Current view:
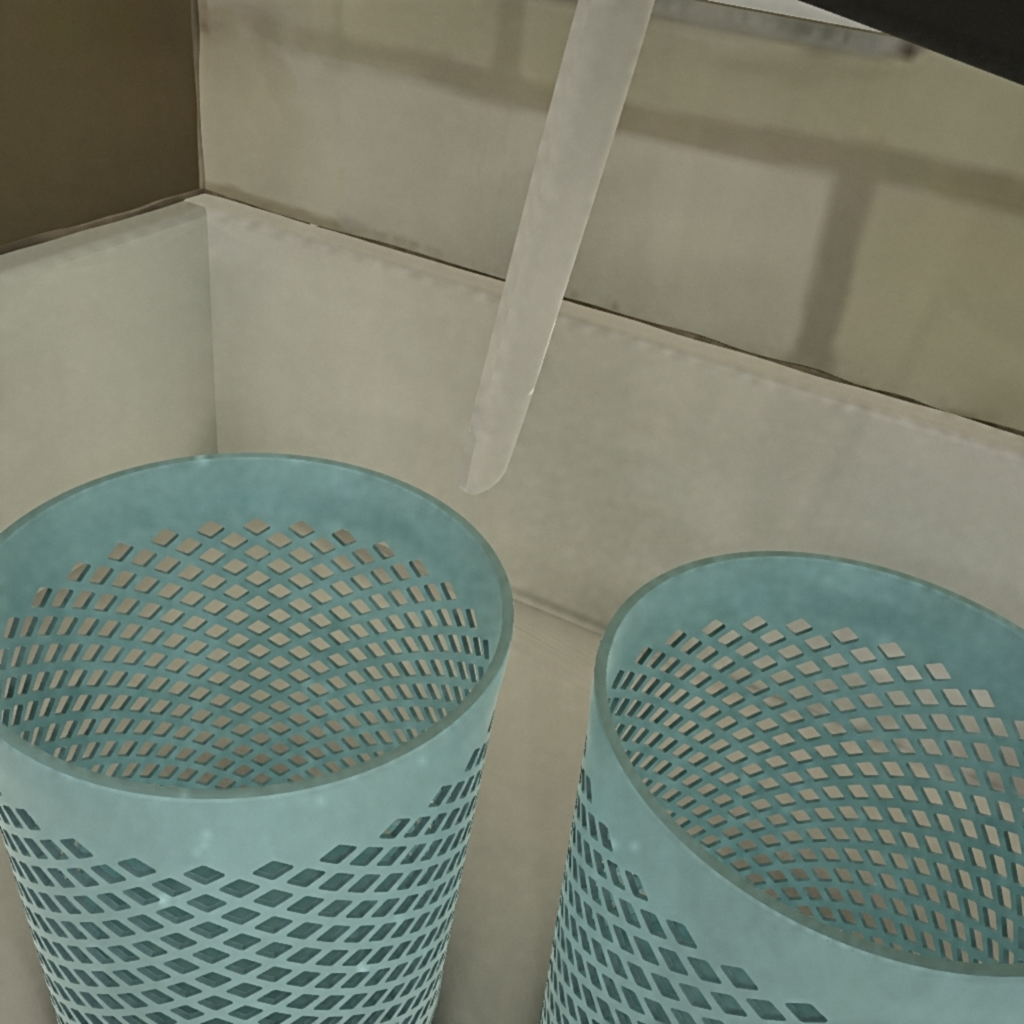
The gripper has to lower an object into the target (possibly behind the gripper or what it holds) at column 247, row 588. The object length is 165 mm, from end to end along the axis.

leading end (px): x=478, y=488
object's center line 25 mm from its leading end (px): x=520, y=345
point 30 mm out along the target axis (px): x=242, y=434
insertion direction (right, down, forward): [-0.12, 0.83, 0.54]
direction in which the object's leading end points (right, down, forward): [-0.25, 0.79, 0.56]
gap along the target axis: 28 mm
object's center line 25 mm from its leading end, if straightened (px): x=495, y=338
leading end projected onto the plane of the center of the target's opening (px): x=462, y=628
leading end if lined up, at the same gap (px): x=243, y=446

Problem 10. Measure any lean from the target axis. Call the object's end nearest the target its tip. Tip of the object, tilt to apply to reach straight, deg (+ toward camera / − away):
3.1°

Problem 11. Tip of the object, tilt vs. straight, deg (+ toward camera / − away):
-3.1°

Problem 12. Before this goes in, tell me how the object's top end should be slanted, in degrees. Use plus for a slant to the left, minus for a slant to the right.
+7.8°

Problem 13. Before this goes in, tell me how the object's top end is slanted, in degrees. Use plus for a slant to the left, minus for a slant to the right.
-7.8°

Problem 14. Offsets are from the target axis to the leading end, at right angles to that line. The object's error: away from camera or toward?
Toward the camera.
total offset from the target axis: 37 mm
